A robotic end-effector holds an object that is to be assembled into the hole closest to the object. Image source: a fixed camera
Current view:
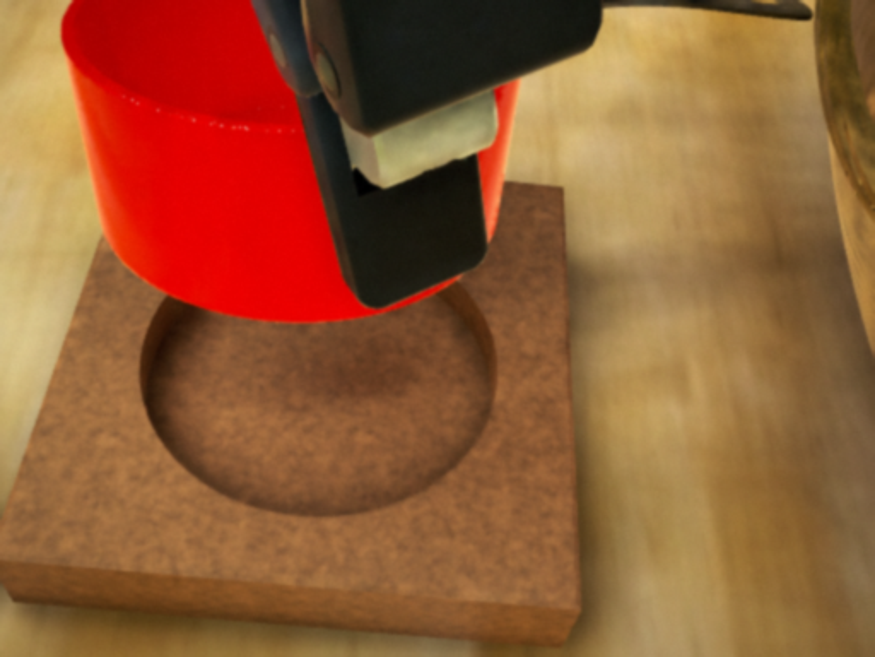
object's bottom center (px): (303,205)
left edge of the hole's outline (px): (140,357)
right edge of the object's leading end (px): (492,207)
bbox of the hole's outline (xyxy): [139, 228, 497, 515]
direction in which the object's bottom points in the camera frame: [-0.08, 0.76, 0.64]
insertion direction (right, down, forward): [-0.10, 0.61, 0.79]
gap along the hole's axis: 38 mm
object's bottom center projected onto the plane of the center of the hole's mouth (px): (304,330)
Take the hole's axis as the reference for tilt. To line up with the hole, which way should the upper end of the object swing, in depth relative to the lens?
Toward the lens
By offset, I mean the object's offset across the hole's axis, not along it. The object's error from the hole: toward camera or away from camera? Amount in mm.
Away from camera, 7 mm.
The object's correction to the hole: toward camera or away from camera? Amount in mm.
Toward camera, 7 mm.
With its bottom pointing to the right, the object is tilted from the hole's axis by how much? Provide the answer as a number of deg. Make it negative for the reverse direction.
0
